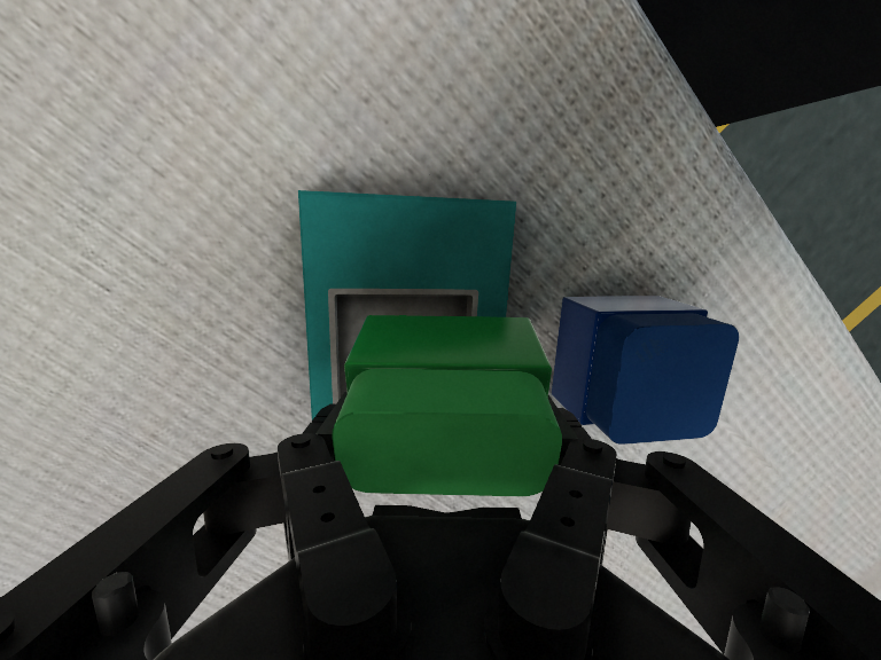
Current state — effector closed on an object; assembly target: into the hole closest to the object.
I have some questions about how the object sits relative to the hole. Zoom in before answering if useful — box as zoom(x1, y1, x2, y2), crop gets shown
zoom(230, 220, 570, 560)
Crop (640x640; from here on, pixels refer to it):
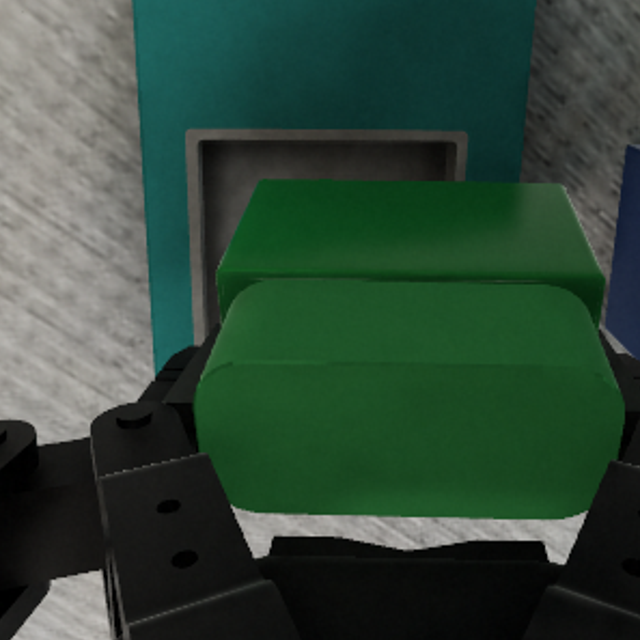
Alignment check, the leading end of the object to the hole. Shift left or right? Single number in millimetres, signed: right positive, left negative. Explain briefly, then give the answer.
Leading end at (408, 311), hole at (329, 262)
Gap along the axis ≈ 31.5 mm
Pushed straight in, it lands at (386, 261)
Its miss has a component of 54.8 px right
Scale that way ≈ 3.82 px/mm
Offset = 54.8 / 3.82 = 14.3 mm
So: -14.3
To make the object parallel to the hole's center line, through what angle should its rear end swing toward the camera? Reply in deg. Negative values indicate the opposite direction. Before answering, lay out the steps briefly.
If it were straight, the object would be seen about 27° from end-on
It's seen about 33° from end-on
Its rear end leans 33 - 27 = 6° away from the camera, so its leading end points toward the camera
So: +6
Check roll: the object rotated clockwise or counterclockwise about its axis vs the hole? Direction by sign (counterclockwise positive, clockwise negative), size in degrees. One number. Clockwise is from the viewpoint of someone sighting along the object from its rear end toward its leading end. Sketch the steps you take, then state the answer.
Across its leading end, its midline runs from (267, 308) to (550, 314)
Matched to the hole, that would run from (266, 303) to (550, 319)
So it's rolled about 2° counterclockwise
So: +2
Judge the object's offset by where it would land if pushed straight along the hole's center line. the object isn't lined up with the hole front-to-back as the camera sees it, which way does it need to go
forward, toward the camera
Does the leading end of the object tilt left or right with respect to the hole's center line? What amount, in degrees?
13° right
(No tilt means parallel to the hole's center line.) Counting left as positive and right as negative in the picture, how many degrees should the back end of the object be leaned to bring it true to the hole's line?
-13°
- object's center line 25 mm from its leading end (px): (407, 383)
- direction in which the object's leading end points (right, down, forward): [0.02, -0.42, 0.91]
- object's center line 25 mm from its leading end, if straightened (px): (432, 366)
